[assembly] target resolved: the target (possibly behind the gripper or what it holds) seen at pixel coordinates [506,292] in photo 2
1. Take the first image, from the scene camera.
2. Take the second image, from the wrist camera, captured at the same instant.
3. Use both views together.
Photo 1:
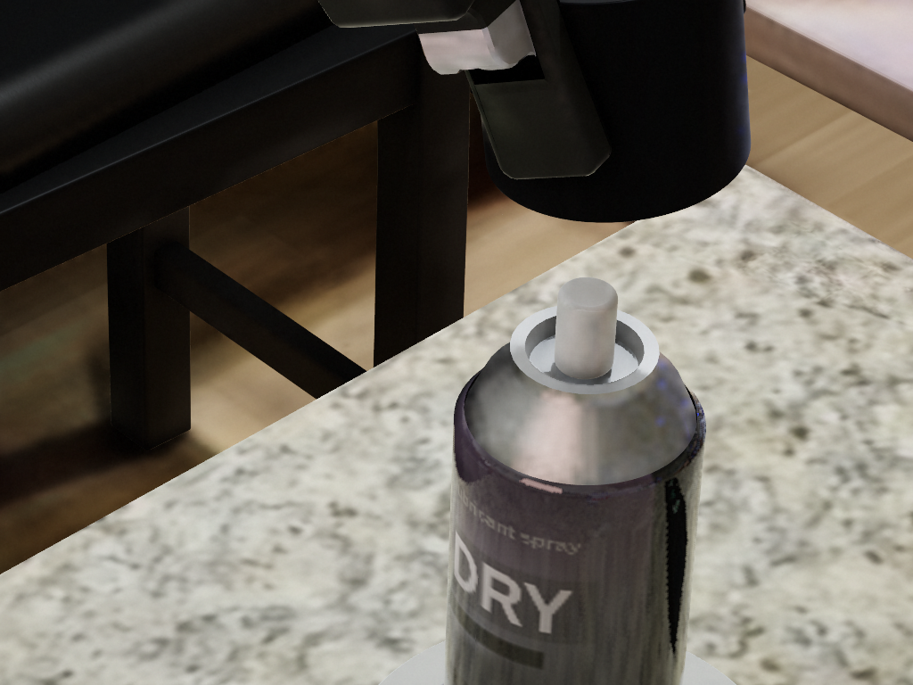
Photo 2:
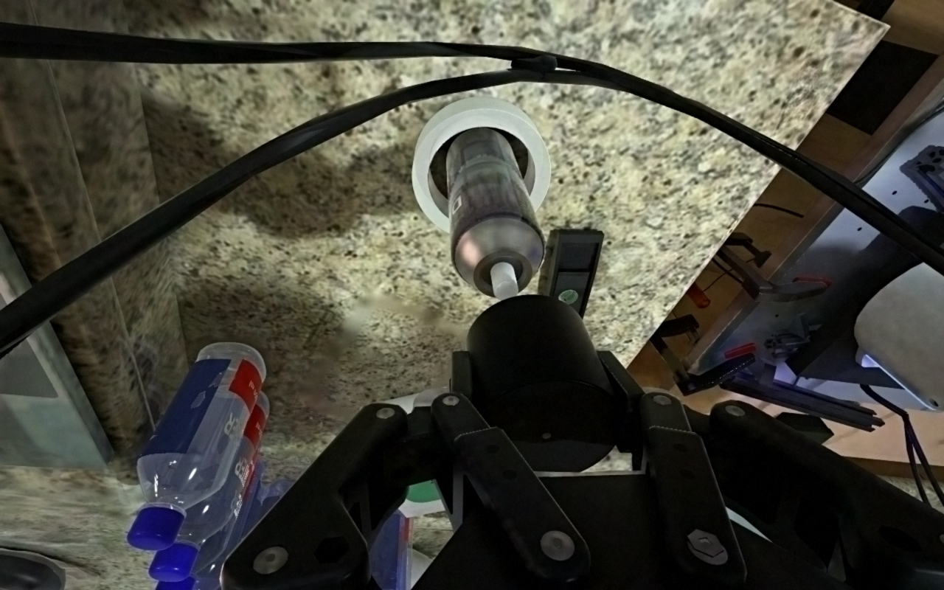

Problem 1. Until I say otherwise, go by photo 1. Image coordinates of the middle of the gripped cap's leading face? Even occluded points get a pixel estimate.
(617, 150)

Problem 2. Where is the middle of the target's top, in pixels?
(588, 291)

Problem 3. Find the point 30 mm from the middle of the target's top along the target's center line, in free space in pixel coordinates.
(596, 166)

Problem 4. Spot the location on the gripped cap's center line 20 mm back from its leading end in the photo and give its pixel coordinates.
(610, 61)

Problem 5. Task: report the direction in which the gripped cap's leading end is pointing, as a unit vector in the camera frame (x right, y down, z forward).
[0.09, 0.82, 0.57]

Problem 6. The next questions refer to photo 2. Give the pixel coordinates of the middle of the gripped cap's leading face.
(526, 344)

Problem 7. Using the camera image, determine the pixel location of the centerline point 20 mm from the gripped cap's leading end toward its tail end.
(533, 377)

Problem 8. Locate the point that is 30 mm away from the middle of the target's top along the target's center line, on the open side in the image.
(515, 337)

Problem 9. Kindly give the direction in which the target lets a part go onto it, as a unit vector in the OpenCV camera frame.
[-0.07, -0.64, 0.77]

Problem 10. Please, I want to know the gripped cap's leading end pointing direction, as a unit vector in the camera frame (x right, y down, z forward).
[-0.04, -0.54, 0.84]

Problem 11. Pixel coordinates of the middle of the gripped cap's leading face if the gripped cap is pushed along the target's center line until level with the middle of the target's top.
(515, 296)

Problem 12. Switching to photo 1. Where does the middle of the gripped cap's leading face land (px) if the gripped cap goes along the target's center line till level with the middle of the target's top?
(608, 284)

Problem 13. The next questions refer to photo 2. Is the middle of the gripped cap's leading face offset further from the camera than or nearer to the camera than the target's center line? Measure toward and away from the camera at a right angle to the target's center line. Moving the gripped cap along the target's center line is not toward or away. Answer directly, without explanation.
Further

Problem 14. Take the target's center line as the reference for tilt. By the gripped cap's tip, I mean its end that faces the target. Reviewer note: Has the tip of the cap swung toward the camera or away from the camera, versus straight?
The tip has swung 7° away from the camera.

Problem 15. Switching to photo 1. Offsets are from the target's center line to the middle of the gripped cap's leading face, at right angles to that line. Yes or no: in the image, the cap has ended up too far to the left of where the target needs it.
No

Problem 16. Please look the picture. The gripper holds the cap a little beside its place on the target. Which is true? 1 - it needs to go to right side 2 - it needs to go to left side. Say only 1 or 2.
2

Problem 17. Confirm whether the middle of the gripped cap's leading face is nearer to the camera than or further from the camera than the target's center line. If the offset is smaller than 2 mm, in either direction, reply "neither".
Further
